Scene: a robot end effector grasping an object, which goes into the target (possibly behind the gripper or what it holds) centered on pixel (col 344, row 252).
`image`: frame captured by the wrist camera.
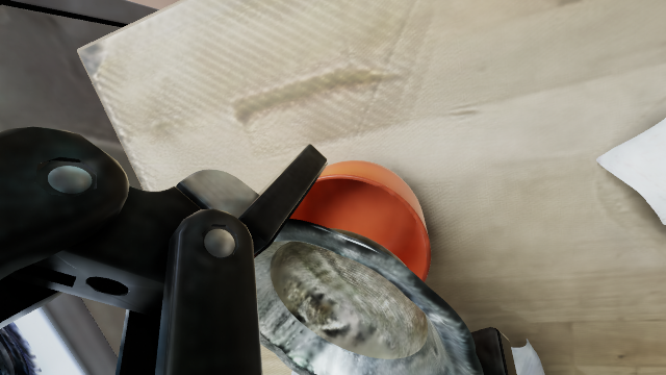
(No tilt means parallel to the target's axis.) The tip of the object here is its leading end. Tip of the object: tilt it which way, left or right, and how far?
8° to the left
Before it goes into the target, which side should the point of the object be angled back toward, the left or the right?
It should be angled back toward the left.
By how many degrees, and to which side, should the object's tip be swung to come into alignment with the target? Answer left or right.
8 degrees, left
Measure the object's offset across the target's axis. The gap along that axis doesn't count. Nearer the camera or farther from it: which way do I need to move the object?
Farther from it.
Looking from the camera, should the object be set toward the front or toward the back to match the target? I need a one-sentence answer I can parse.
It should be set toward the back.
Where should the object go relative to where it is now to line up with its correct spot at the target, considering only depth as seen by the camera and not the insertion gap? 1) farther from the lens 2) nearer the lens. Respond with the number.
1
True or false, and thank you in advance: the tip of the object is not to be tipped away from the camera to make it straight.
False
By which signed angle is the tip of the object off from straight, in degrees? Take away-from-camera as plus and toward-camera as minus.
-15°
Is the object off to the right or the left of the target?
It's off to the right.
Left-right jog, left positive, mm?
6.8 mm
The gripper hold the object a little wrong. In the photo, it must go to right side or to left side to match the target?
Left side
